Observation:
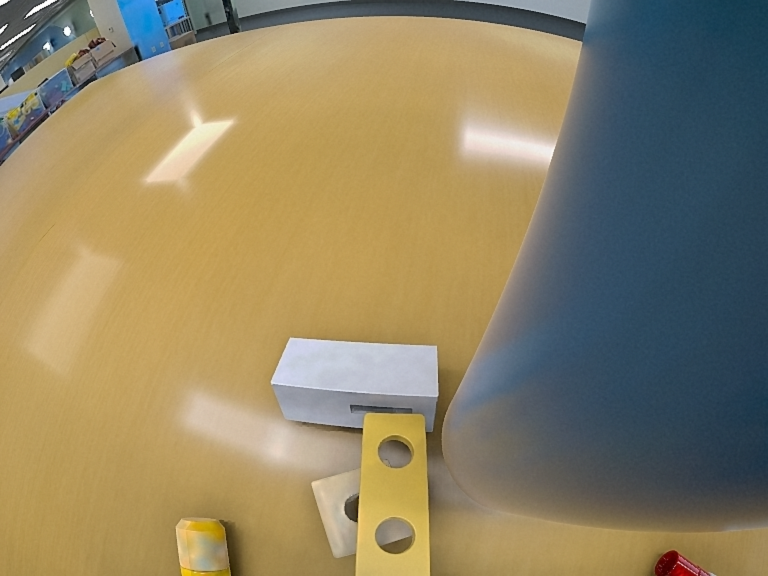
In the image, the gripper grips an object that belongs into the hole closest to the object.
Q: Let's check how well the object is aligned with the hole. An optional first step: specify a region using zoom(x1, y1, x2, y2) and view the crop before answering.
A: zoom(250, 276, 550, 576)
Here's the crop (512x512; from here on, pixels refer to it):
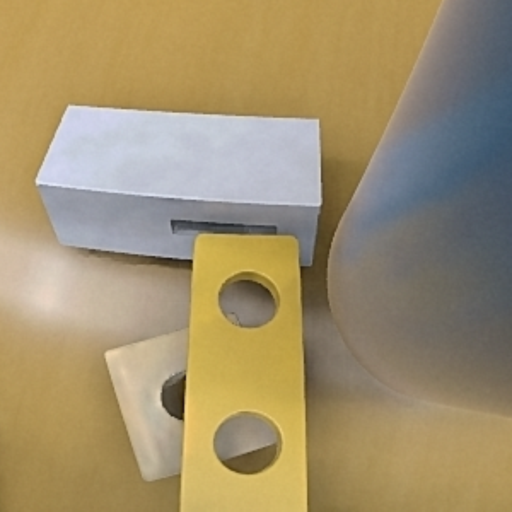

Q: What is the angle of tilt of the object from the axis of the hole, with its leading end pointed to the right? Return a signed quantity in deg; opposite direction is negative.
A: -4

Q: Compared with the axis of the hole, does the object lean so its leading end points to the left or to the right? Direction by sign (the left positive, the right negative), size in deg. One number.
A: 4

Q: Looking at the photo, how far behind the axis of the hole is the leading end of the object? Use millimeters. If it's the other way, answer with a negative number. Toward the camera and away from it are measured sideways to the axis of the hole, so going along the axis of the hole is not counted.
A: -0.6

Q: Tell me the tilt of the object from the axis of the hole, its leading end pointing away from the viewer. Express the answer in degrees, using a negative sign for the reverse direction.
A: -8

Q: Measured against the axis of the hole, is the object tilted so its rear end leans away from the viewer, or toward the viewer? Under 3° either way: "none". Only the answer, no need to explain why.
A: Away

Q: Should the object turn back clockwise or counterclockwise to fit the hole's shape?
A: counterclockwise
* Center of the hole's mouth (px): (223,230)
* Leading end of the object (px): (247,237)
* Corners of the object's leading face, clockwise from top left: (197,228), (298,234), (294,244), (196,238)
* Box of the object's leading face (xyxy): [196, 228, 298, 244]
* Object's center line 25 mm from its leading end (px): (245,345)
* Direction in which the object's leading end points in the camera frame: [0.03, -0.67, 0.74]
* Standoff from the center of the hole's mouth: 1.5 mm
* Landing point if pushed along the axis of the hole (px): (247,231)
